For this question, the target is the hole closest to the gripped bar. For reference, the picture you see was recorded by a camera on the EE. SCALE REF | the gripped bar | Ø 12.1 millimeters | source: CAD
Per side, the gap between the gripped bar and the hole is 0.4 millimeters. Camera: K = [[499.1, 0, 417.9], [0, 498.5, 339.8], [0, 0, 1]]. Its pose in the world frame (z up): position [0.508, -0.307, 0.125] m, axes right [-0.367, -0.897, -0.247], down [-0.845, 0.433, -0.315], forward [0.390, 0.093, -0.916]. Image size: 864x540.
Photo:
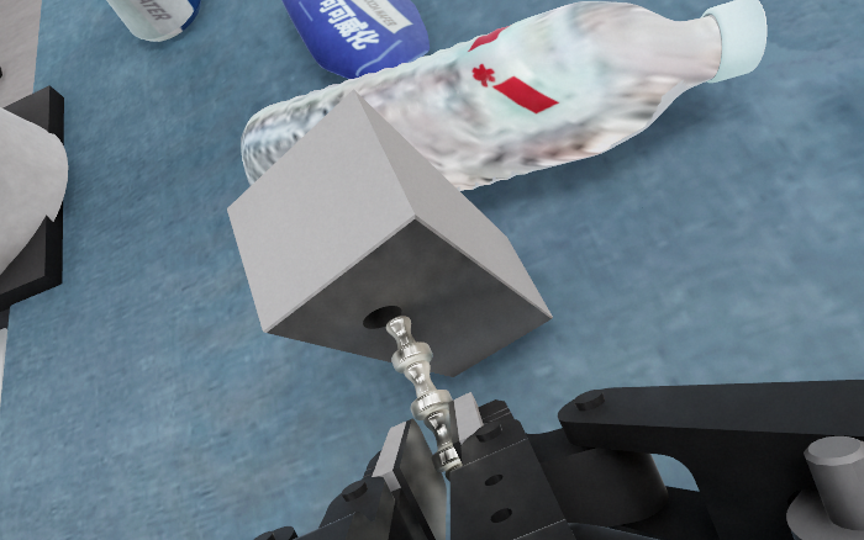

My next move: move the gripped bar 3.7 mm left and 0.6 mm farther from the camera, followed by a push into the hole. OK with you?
Yes. It's already straight, so go ahead.

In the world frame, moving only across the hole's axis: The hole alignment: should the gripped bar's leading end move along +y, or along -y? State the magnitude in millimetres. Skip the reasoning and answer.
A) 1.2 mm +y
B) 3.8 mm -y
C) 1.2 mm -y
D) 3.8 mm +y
D

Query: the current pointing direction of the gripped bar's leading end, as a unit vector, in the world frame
[1.00, -0.01, -0.01]

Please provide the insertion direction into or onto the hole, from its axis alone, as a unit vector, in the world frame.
[1.00, 0.00, 0.00]

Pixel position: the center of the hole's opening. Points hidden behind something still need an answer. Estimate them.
(382, 317)

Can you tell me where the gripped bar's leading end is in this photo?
(396, 320)

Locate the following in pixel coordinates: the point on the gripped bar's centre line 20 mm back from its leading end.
(420, 376)

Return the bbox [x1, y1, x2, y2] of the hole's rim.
[362, 305, 401, 328]

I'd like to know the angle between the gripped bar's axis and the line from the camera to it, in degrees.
63.6

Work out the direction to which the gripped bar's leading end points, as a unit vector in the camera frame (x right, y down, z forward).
[-0.36, -0.84, 0.40]

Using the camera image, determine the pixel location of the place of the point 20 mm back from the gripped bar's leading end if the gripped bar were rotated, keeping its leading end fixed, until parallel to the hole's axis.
(420, 376)

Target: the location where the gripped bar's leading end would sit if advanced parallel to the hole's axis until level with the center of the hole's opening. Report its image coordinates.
(393, 312)
